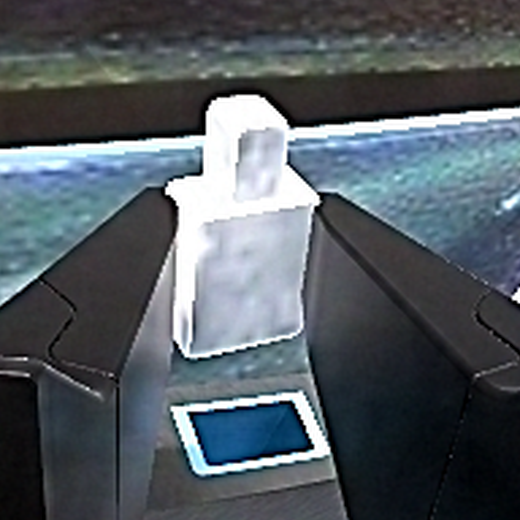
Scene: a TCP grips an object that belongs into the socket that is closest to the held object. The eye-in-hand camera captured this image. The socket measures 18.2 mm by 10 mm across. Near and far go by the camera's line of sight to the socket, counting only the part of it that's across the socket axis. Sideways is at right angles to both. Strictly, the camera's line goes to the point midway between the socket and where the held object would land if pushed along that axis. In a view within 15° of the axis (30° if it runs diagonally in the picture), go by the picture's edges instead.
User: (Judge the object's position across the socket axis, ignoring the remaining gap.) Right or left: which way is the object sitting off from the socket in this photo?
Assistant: left

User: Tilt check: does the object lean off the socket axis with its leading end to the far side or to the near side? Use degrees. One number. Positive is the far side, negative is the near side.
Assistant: -4

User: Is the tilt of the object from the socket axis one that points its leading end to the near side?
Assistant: yes

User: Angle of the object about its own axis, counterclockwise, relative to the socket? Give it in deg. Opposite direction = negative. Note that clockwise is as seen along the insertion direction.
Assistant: 2

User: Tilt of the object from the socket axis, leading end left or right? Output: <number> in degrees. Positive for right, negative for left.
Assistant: 14

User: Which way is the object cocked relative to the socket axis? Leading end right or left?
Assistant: right

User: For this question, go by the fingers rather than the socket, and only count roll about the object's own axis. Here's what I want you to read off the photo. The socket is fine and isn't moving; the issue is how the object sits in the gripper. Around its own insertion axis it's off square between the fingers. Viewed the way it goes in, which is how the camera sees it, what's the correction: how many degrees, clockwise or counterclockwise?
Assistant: 21 degrees clockwise

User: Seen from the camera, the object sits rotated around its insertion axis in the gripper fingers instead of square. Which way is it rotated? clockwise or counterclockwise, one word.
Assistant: counterclockwise

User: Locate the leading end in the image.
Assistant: (231, 329)

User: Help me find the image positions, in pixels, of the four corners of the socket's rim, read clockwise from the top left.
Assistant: (186, 412), (292, 399), (316, 450), (207, 467)

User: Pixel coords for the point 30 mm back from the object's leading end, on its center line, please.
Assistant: (251, 126)

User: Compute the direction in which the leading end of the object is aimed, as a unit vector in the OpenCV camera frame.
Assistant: [-0.05, 0.92, 0.39]

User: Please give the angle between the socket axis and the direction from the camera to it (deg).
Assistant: 39°

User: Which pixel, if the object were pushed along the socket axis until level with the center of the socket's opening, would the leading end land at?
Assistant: (191, 417)

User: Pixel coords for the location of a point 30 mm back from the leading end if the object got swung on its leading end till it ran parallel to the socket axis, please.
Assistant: (307, 155)

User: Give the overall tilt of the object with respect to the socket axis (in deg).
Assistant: 15°
